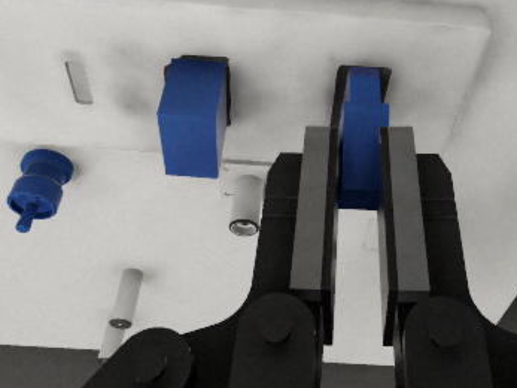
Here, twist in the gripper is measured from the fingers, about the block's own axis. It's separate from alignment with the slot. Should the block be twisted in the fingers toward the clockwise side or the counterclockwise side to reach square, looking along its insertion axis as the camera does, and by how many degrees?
the counterclockwise side, 6.5 degrees

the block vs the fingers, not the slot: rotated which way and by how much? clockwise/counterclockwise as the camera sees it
clockwise, 6.5°

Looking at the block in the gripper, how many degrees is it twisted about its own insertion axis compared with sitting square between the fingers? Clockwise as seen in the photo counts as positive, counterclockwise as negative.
6.5°

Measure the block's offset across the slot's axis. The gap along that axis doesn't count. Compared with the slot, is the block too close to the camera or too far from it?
Too close

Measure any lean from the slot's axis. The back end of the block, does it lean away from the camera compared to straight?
Yes

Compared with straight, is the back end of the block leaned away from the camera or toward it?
Away from the camera

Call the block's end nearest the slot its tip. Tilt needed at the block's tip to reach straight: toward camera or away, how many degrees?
Away, 9.9°
